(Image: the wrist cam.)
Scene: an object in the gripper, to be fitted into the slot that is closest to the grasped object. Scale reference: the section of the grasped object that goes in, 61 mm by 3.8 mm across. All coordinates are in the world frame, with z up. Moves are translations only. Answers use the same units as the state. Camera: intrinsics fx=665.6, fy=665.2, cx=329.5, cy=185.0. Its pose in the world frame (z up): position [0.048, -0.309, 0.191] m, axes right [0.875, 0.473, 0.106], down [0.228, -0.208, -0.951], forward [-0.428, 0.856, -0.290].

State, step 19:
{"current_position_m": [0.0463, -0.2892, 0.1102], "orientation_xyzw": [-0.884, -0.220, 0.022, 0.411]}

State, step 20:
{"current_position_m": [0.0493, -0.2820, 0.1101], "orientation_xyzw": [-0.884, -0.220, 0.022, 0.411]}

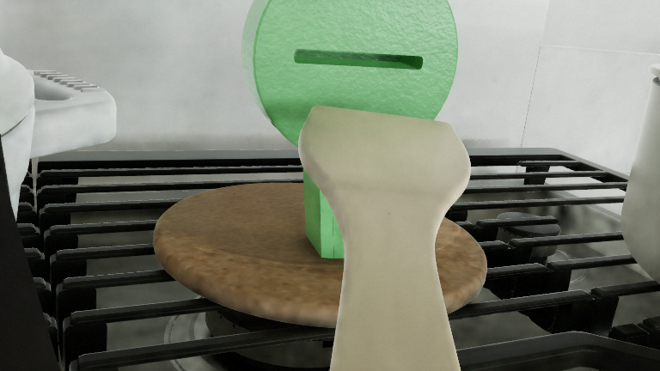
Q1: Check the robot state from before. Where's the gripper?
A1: [0.0493, -0.2820, 0.1101]
